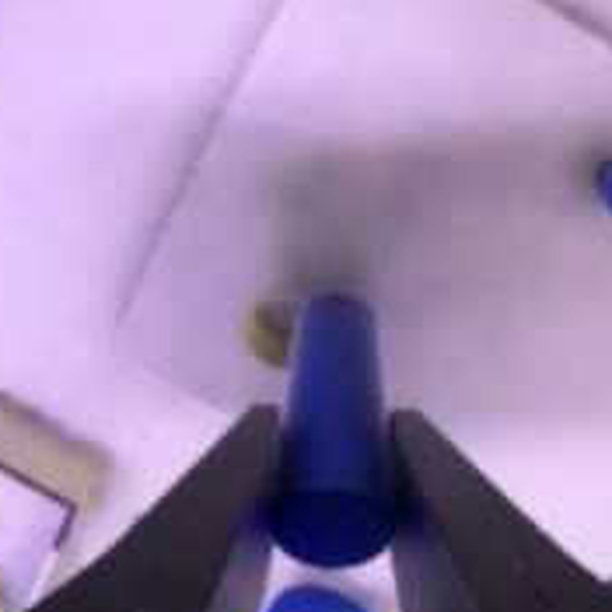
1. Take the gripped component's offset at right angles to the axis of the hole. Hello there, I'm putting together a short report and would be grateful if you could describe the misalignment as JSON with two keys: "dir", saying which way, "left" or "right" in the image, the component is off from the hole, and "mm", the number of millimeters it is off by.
{"dir": "right", "mm": 10}
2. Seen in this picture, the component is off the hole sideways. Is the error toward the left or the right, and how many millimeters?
Toward the right, 10 mm
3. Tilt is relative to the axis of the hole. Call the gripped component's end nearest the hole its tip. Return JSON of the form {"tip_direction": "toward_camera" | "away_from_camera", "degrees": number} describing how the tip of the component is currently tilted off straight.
{"tip_direction": "toward_camera", "degrees": 9.6}
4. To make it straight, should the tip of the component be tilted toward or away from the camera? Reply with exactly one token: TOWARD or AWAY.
AWAY
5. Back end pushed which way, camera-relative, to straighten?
Toward the camera.
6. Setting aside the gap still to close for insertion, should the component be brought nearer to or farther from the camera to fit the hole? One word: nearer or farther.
farther
